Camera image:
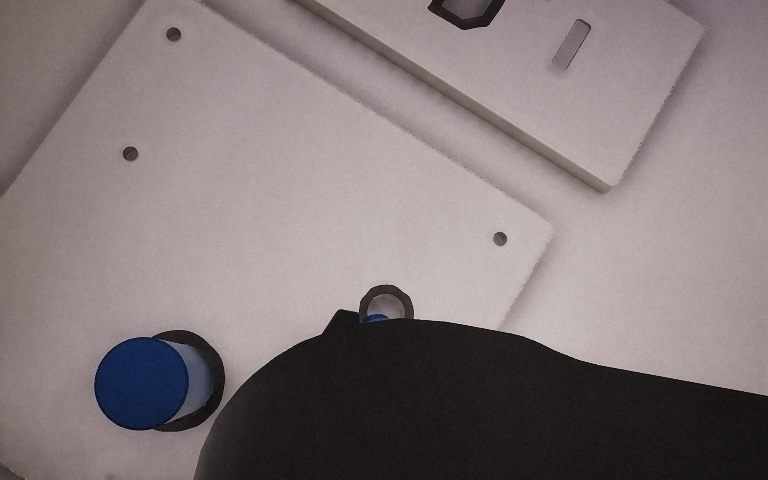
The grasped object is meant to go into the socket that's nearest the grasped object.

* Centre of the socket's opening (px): (386, 312)
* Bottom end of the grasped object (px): (376, 333)
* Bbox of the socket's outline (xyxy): [367, 293, 405, 332]
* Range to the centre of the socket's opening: 19.1 cm
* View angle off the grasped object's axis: 10.6°
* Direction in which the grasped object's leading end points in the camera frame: [-0.07, -0.06, 1.00]

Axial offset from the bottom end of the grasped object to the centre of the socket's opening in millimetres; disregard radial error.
Hard to tell when looking along the axis: about 10 to 30 mm. A side view would settle it.
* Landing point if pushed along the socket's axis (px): (369, 336)

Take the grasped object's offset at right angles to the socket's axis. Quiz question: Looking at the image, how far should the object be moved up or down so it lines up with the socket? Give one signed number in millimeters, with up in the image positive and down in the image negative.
+5.4 mm

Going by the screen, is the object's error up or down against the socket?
The error is down on the screen.

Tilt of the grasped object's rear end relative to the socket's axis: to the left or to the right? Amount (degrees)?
Can't tell exactly from this view: somewhere between 15.0° left and 37.0° right. A closer look or another angle would help.

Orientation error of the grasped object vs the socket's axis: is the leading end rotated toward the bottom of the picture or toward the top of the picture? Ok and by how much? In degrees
Can't tell exactly from this view: somewhere between 58.0° up and 7.0° up. I'd look again from closer, or from another side.

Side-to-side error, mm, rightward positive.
-3.9 mm
